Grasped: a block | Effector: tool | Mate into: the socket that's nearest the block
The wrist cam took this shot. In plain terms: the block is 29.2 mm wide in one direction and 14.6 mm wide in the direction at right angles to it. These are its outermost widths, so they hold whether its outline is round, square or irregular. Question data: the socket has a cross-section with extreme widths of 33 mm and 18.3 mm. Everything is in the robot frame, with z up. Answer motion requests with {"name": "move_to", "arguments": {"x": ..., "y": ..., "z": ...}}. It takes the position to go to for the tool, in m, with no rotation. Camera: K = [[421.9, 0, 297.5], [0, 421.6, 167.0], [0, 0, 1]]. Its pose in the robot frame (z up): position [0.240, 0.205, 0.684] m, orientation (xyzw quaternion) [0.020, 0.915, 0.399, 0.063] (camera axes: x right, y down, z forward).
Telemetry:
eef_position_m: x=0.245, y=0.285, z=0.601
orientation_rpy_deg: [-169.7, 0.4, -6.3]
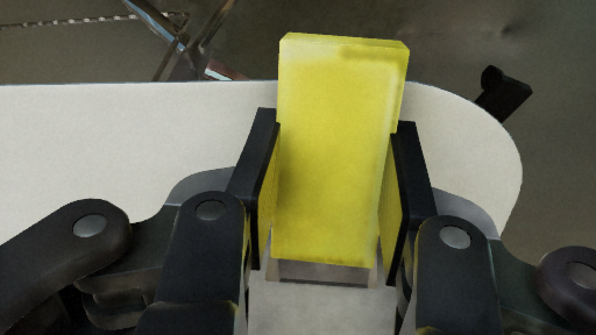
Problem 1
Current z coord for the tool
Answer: 0.601 m
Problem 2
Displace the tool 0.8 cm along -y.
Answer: {"name": "move_to", "arguments": {"x": 0.245, "y": 0.277, "z": 0.601}}
